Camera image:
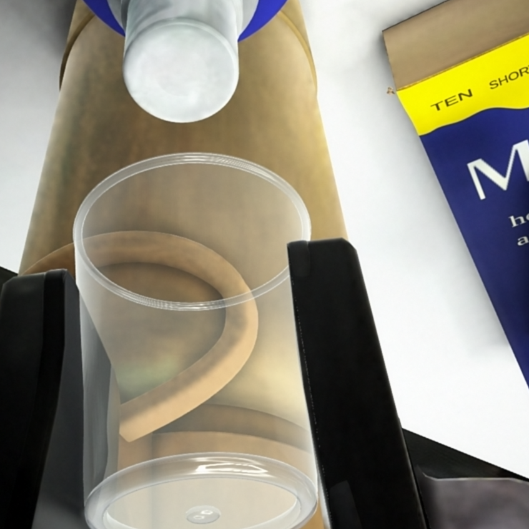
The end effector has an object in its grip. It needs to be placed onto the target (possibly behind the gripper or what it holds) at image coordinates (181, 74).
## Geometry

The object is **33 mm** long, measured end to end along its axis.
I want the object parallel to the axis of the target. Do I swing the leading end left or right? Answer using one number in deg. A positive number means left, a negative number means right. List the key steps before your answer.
Leading end at [193, 237]
30 mm back along its center line: [201, 484]
If it were straight, that would be at [194, 464]
The difference has a component of 7.8 px right
At about 11.05 px/mm, that's 7.8 / 11.05 = 0.7 mm
Its back end leans asin(0.7 / 30) = 1° that way, so its leading end points left
So: -1

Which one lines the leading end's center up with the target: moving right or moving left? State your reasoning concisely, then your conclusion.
Leading end at [193, 237], target at [181, 74]
Gap along the axis ≈ 34.9 mm
Pushed straight on, it lands at [192, 81]
Its miss has a component of 12.0 px right
Scale that way ≈ 6.7 px/mm
Offset = 12.0 / 6.7 = 1.8 mm
So: Left

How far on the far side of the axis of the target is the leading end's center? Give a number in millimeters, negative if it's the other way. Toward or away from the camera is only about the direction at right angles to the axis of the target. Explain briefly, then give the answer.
Leading end at [193, 237], target at [181, 74]
Gap along the axis ≈ 34.9 mm
Pushed straight on, it lands at [192, 81]
Its miss has a component of 6.3 px to the far side
Scale that way ≈ 5.89 px/mm
Offset = 6.3 / 5.89 = 1.1 mm
So: 1.1

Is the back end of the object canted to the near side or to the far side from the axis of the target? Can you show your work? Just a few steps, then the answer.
If it were straight, the object would be seen about 42° from end-on
It's seen about 50° from end-on
Its back end leans 50 - 42 = 8° to the far side, so its leading end points to the near side
So: Far side
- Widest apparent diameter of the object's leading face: 237 px
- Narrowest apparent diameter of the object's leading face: 153 px
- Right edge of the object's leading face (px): [309, 236]
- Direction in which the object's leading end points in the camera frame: [-0.08, -0.77, 0.63]
